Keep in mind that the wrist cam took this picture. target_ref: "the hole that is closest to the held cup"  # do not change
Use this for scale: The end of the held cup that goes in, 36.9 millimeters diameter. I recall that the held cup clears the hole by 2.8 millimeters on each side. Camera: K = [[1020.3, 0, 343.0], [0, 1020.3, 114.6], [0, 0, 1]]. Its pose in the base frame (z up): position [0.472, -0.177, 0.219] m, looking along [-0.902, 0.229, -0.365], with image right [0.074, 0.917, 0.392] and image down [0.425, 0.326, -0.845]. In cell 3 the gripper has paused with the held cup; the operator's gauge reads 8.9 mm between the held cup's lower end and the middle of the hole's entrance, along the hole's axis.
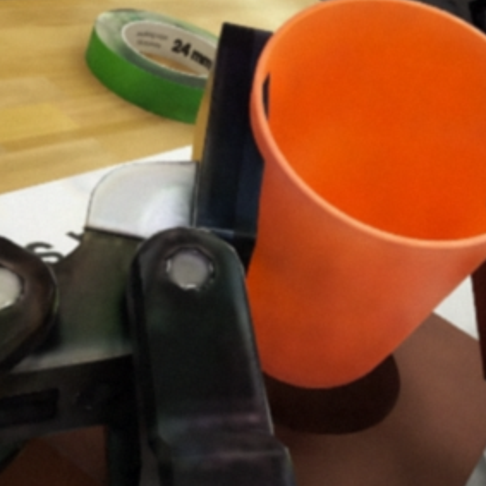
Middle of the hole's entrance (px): (287, 341)
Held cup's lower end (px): (309, 304)
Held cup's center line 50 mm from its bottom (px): (404, 120)
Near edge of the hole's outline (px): (251, 414)
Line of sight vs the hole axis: 55.9°
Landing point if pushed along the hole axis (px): (289, 345)
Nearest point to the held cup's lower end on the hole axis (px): (307, 301)
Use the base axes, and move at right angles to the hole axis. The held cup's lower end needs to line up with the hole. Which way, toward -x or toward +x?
-x
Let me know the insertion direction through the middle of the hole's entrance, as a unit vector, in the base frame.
[0.00, 0.00, -1.00]
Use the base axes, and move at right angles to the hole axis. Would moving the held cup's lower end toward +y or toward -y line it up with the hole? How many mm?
-y, 0.4 mm
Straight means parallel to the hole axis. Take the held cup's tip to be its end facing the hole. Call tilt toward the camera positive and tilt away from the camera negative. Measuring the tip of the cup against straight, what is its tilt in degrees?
-26.4°
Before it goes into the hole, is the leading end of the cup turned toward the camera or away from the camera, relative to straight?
away
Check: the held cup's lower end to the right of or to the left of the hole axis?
Right
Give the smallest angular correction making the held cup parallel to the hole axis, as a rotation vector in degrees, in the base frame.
[-7, -25, 0]
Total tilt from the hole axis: 26.5°
